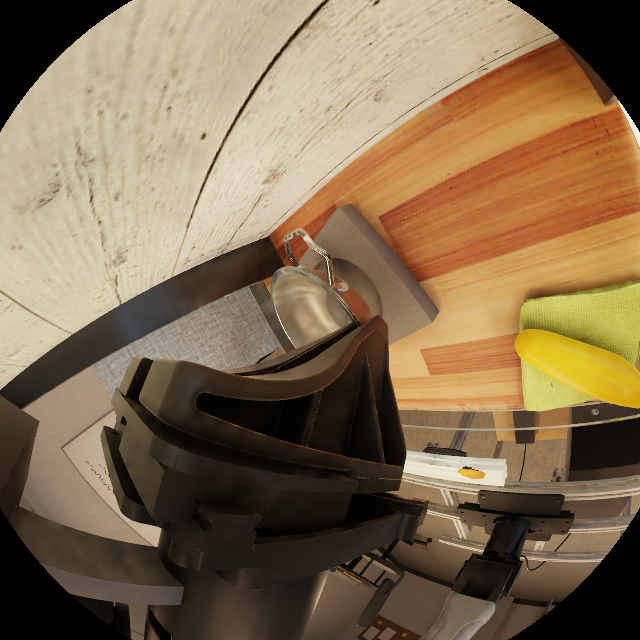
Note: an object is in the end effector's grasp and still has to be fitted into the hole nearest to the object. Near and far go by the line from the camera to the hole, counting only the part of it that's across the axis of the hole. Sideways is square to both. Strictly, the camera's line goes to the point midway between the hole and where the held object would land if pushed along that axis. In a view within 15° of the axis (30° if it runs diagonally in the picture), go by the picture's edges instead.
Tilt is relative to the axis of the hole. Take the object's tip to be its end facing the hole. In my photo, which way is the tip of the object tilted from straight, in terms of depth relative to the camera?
Toward the camera
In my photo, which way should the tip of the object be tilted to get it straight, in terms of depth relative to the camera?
Away from the camera
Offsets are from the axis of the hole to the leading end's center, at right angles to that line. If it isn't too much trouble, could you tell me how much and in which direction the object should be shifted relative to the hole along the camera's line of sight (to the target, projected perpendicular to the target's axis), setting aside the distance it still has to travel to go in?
29 mm away from the camera
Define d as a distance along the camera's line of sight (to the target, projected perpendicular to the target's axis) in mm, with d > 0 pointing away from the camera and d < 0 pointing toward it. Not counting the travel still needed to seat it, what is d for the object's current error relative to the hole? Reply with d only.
-29
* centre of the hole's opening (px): [342, 301]
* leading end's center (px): [345, 312]
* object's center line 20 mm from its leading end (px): [325, 327]
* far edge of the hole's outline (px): [320, 318]
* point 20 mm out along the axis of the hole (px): [328, 311]
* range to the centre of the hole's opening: 22.5 cm
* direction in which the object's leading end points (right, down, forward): [0.71, -0.53, 0.47]
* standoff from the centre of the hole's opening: 32 mm
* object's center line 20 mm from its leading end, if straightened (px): [327, 326]
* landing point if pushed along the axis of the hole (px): [368, 293]
